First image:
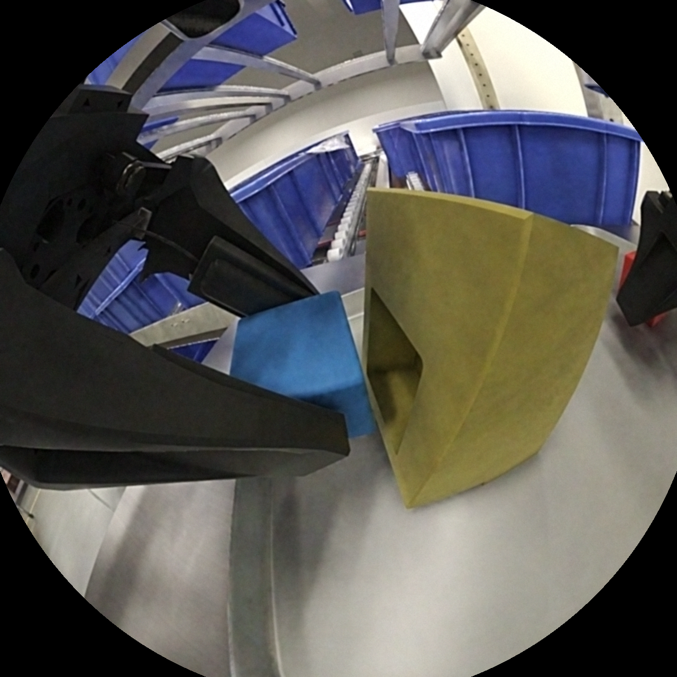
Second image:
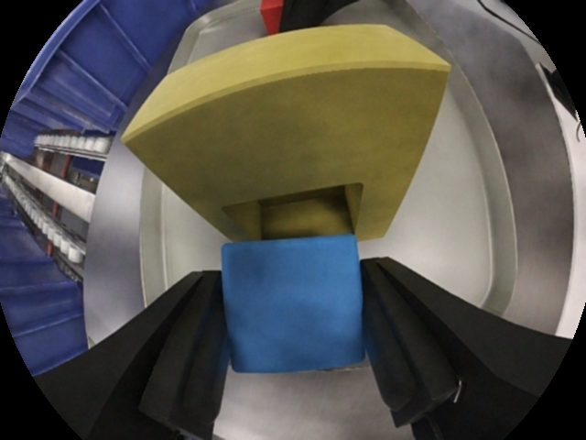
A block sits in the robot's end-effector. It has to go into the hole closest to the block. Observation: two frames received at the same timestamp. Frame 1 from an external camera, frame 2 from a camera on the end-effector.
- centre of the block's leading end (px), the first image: [359, 362]
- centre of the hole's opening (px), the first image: [385, 369]
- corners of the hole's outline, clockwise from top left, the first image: [371, 285], [424, 362], [396, 457], [366, 372]
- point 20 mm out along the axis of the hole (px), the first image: [323, 377]
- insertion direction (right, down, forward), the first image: [0.99, -0.11, 0.12]
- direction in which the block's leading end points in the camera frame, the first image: [0.96, -0.26, -0.04]
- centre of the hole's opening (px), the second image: [300, 224]
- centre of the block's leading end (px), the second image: [288, 246]
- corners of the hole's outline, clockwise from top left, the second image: [219, 207], [364, 181], [354, 236], [262, 249]
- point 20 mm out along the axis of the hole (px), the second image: [305, 280]
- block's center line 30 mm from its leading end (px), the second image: [295, 332]
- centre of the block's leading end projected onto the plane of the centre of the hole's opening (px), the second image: [287, 226]
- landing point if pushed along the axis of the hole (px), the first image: [381, 359]
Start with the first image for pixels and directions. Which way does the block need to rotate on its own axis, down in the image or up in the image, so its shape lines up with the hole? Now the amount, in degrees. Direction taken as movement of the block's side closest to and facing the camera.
up, 11°
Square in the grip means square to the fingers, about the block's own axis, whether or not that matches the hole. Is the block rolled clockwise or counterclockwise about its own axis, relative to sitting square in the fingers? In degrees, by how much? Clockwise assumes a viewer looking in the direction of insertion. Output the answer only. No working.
clockwise, 1°
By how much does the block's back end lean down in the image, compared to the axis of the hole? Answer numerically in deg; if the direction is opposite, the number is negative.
+8
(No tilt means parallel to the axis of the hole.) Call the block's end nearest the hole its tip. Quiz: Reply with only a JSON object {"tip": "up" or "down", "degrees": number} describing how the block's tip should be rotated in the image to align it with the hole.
{"tip": "down", "degrees": 8}
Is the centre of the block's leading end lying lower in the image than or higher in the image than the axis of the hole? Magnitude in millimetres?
higher, 3.5 mm
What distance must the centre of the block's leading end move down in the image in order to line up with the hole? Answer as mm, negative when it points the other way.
+3.5
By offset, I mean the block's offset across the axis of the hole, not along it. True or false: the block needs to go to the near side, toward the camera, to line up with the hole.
True
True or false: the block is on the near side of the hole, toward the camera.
False
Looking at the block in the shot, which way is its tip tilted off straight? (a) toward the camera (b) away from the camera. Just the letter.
a
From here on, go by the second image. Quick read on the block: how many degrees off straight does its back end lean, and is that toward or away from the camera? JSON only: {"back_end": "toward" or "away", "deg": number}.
{"back_end": "away", "deg": 13}
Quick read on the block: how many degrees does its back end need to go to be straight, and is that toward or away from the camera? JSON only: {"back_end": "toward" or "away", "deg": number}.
{"back_end": "toward", "deg": 13}
